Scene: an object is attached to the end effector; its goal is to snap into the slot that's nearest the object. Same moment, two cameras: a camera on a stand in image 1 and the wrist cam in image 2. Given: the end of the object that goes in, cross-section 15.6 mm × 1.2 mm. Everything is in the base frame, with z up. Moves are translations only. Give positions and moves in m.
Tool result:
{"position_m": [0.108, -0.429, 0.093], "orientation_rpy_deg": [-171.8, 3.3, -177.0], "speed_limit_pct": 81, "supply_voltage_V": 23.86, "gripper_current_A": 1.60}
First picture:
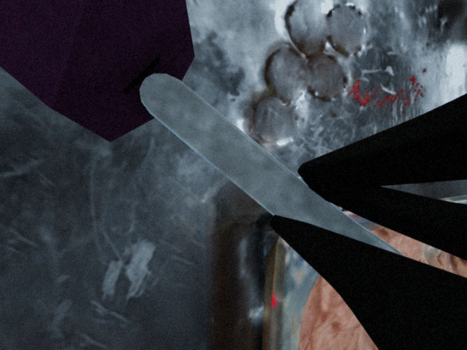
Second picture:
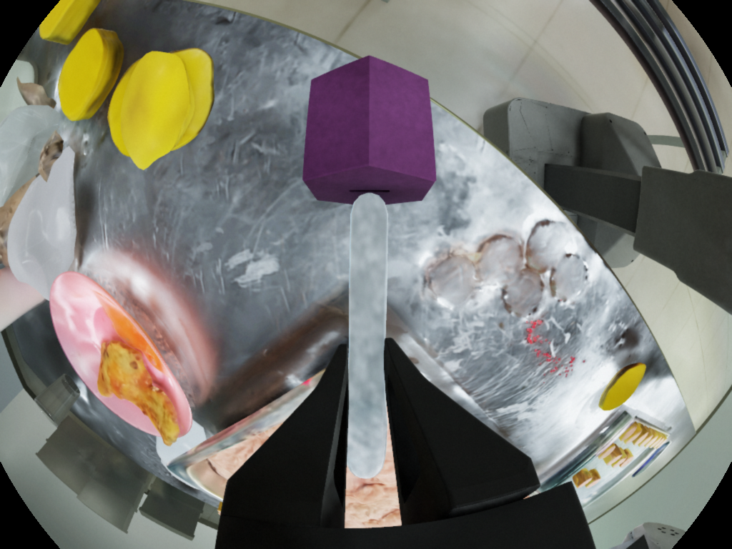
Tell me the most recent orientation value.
[-171.8, 3.3, -177.0]
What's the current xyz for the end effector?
[0.108, -0.429, 0.093]
